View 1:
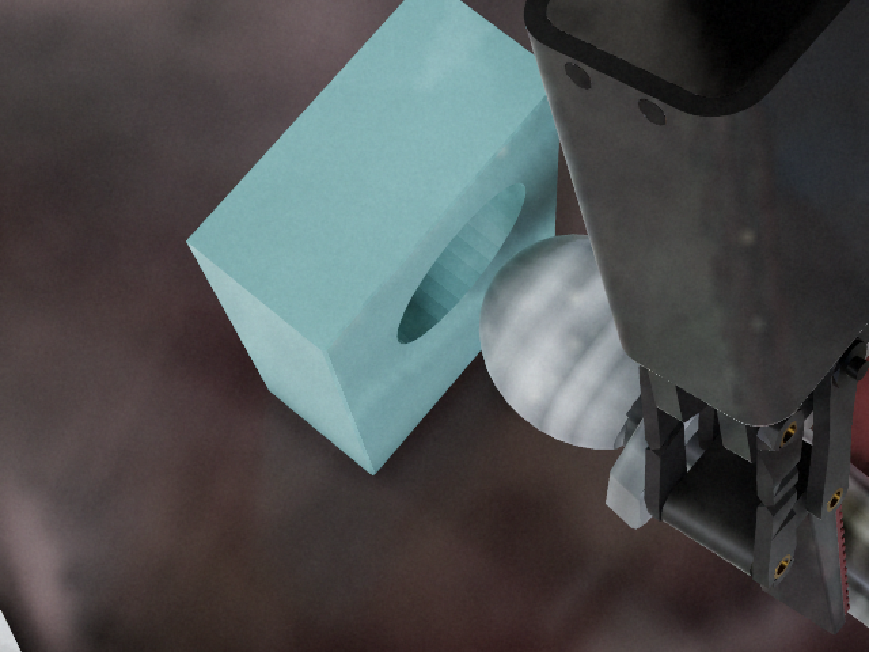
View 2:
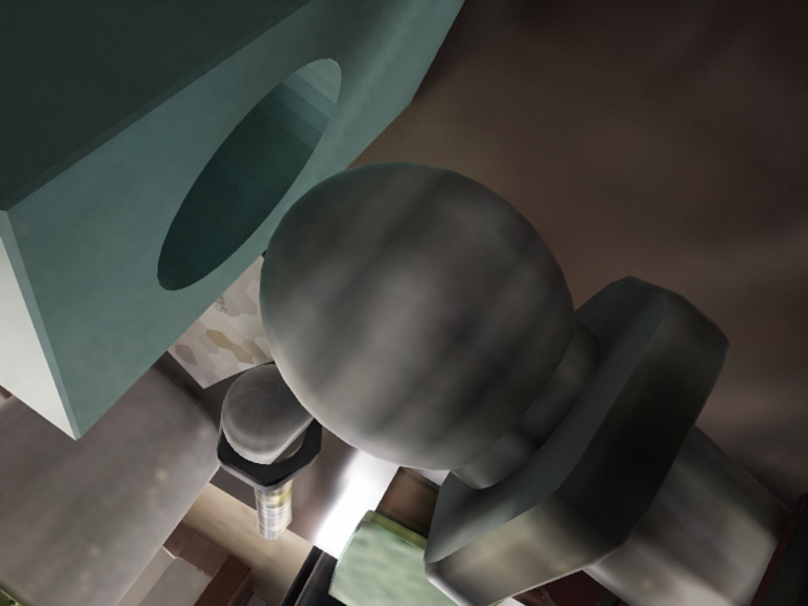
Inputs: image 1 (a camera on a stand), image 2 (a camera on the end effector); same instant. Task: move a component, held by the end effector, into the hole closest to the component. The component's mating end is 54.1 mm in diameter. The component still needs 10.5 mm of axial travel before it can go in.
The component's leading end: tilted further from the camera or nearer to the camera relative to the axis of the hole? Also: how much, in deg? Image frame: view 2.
Further, 1 deg

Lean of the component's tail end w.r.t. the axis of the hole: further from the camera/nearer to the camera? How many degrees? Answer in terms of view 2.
Nearer, 1 deg

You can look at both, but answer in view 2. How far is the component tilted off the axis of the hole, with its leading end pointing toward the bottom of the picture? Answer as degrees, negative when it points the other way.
-2

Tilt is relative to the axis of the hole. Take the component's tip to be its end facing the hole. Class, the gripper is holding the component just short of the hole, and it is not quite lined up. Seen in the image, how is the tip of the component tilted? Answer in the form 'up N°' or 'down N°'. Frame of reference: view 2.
up 2°

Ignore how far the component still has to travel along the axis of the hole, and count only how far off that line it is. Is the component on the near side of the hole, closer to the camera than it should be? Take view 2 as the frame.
Yes

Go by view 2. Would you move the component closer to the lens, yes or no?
No
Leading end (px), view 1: (501, 272)
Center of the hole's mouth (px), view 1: (462, 264)
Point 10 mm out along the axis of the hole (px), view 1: (490, 286)
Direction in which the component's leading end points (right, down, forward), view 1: [-0.76, -0.61, 0.25]
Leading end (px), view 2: (292, 212)
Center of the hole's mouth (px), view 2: (256, 180)
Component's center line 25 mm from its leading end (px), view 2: (393, 295)
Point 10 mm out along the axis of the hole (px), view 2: (296, 211)
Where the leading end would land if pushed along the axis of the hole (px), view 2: (248, 178)
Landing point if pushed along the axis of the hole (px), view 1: (471, 249)
